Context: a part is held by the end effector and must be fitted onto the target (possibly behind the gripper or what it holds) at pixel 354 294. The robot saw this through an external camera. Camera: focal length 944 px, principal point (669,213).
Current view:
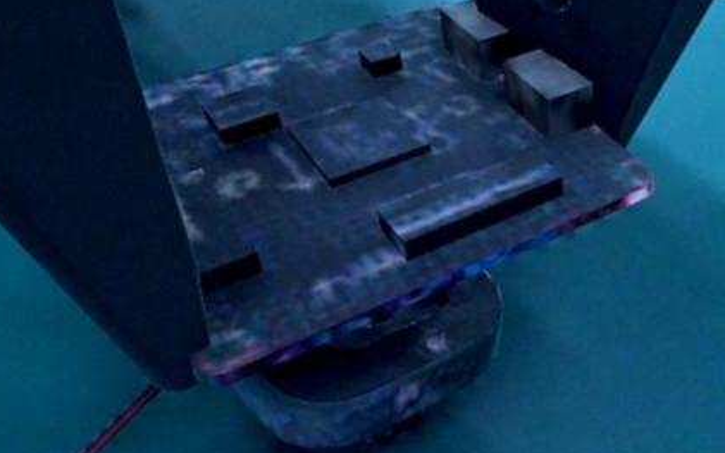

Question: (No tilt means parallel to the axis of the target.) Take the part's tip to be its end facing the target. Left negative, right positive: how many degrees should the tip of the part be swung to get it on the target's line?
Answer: -10°
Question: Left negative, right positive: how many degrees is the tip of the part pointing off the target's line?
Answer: 10°
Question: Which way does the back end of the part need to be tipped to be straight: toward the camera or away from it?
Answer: The back end needs to be tipped away from the camera.
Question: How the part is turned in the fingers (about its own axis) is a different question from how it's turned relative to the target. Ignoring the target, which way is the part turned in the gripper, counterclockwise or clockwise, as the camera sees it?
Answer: It's turned clockwise in the gripper.
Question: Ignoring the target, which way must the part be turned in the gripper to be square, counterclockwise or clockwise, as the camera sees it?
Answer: It must be turned counterclockwise in the gripper.
